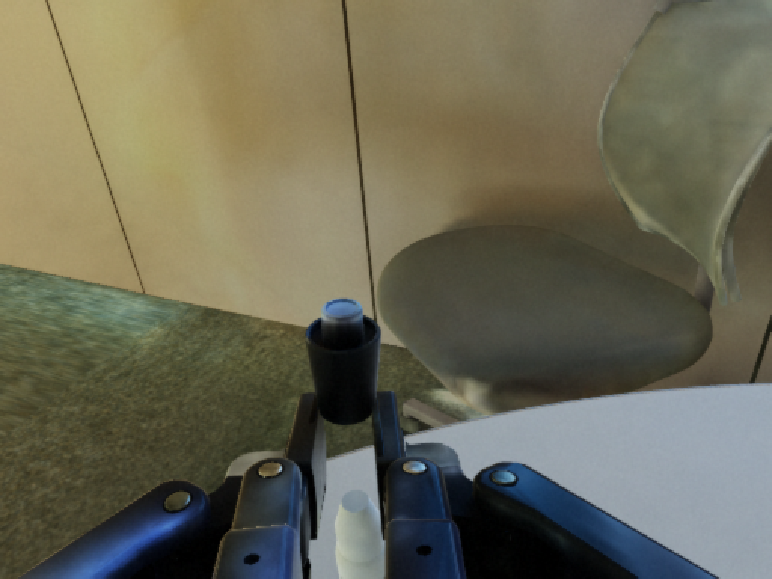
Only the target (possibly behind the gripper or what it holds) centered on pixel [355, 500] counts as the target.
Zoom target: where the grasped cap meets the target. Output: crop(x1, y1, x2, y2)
crop(240, 310, 490, 560)
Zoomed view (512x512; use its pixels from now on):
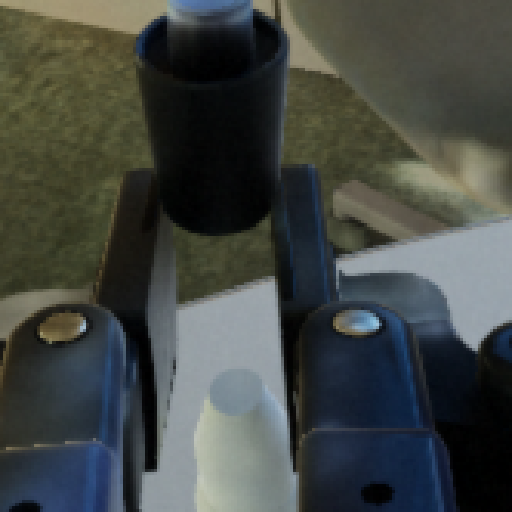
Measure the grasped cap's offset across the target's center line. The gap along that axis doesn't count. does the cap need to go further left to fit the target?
yes
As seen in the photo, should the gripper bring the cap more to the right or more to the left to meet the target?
It should bring it more to the left.
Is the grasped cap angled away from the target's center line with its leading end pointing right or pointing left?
left
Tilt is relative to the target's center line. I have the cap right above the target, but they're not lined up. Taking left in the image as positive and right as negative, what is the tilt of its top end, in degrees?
-4°
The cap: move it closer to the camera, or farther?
Closer
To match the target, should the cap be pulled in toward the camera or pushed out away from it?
Pulled in
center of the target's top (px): (236, 391)
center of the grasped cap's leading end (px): (219, 197)
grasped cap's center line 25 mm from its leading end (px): (210, 32)
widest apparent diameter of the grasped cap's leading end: 119 px
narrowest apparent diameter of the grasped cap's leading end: 76 px
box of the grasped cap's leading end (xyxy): [160, 160, 278, 237]
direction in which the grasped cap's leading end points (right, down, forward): [0.01, 0.88, 0.47]
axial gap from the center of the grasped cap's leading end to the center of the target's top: 33 mm
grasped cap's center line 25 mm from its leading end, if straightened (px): (196, 38)
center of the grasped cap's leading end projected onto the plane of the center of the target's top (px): (244, 370)
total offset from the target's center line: 4 mm
